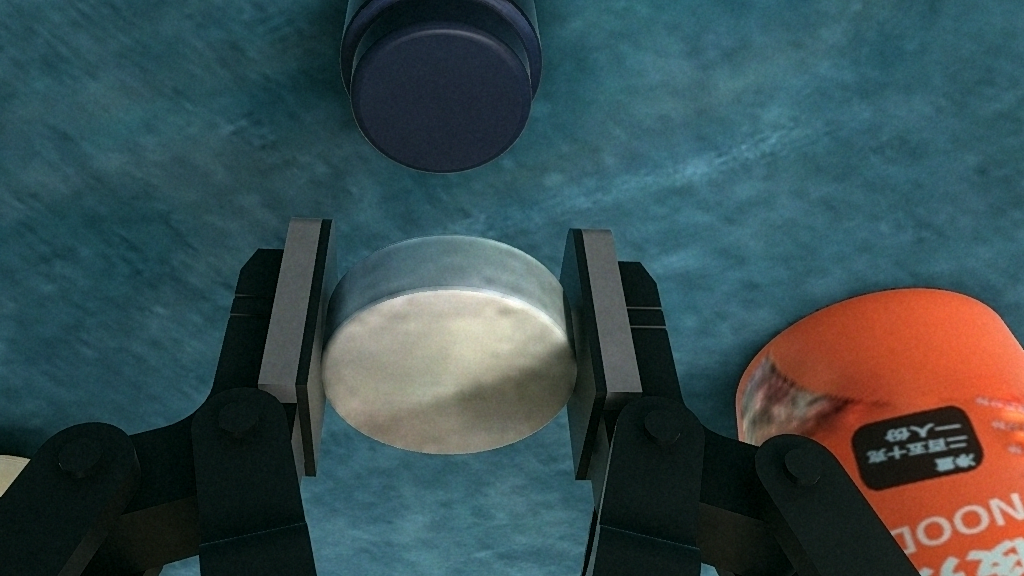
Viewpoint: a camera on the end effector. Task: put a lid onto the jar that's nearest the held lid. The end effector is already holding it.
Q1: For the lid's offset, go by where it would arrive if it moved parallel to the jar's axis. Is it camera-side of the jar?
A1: No.
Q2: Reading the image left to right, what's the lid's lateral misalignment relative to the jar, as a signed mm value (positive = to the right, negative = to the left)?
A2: +1.7 mm
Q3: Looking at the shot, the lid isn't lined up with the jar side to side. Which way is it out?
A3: Right
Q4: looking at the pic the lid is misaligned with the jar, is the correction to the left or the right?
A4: to the left
